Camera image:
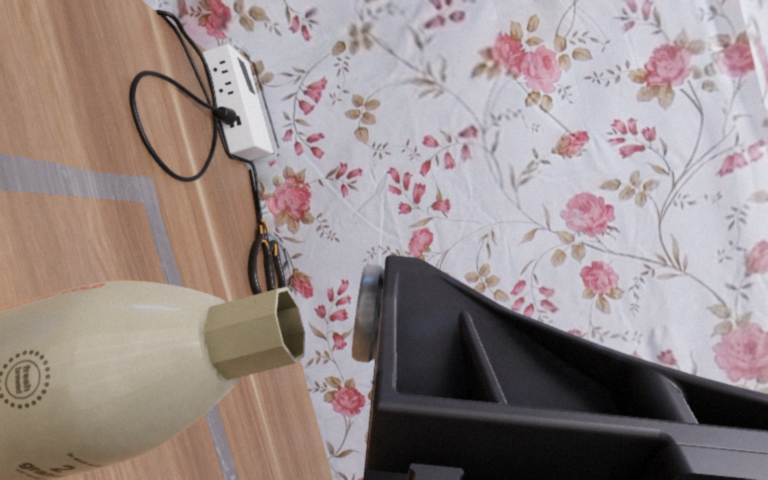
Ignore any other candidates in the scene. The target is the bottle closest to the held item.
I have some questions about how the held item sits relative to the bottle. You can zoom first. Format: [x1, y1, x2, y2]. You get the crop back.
[240, 210, 420, 390]
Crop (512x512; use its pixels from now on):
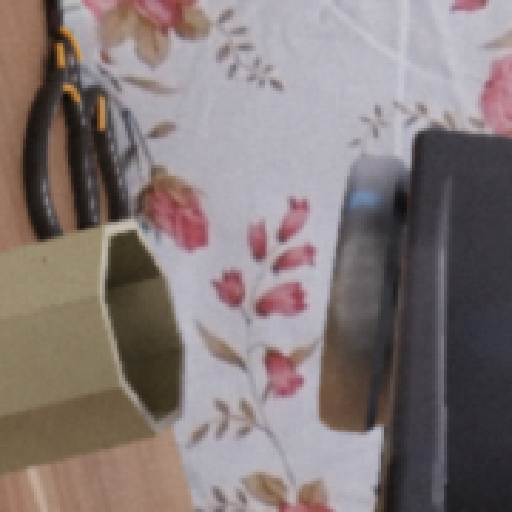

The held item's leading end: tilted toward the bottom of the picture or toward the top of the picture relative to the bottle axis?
Up

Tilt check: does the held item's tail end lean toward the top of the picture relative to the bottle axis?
No

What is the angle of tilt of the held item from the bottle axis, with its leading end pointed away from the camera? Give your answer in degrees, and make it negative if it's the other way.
-7.8

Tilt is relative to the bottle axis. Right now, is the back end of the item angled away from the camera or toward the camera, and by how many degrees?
Away from the camera, 7.8 degrees
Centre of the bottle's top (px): [145, 323]
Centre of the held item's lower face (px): [336, 288]
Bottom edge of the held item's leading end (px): [318, 426]
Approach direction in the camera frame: [-0.96, 0.26, 0.10]
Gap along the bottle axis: 2.44 cm
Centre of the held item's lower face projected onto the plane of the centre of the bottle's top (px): [147, 336]
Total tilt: 22.8 degrees
